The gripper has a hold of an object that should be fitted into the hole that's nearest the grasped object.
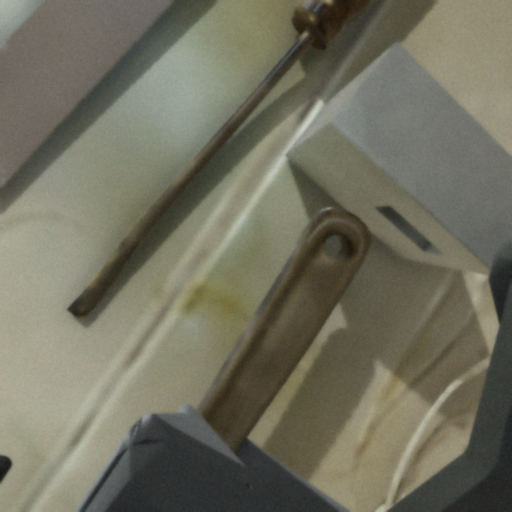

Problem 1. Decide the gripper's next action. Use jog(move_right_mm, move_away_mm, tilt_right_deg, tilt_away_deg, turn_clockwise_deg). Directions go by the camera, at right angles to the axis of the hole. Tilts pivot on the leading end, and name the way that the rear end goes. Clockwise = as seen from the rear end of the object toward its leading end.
jog(18.5, 13.5, -6, -3, 0)
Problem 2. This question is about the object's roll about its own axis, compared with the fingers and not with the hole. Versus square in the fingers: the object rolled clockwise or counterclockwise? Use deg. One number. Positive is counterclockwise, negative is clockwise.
-1
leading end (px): (352, 215)
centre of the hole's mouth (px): (408, 230)
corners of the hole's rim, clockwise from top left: (373, 206), (390, 205), (444, 255), (424, 251)
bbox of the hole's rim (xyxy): [373, 205, 444, 255]
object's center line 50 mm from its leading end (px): (272, 336)
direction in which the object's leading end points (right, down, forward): [0.54, -0.84, -0.01]
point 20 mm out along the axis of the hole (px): (374, 272)
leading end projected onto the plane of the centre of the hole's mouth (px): (372, 190)
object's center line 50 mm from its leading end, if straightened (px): (260, 328)
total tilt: 6 degrees
